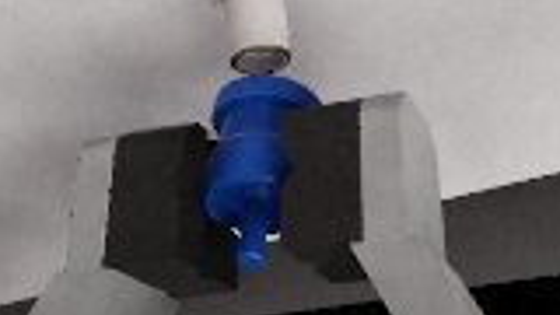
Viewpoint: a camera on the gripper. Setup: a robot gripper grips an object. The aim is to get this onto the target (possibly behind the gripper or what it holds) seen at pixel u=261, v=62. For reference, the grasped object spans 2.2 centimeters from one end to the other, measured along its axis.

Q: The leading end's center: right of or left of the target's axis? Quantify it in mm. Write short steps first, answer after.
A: Leading end at [269, 107], target at [261, 62]
Gap along the axis ≈ 6.5 mm
Pushed straight on, it lands at [263, 62]
Its miss has a component of 2.3 px right
Scale that way ≈ 7.42 px/mm
Offset = 2.3 / 7.42 = 0.3 mm
Answer: Right, 0.3 mm

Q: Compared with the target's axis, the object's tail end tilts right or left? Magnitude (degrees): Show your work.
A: Leading end at [269, 107]
20 mm back along its center line: [251, 245]
If it were straight, that would be at [289, 259]
The difference has a component of 34.9 px left
At about 8.44 px/mm, that's 34.9 / 8.44 = 4.1 mm
Its tail end leans asin(4.1 / 20) = 12° that way, so its leading end points right
Answer: Left, 12 deg

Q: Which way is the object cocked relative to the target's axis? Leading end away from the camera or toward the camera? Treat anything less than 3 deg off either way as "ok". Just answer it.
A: Away

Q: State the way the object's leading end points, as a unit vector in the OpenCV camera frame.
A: [0.08, -0.71, 0.70]
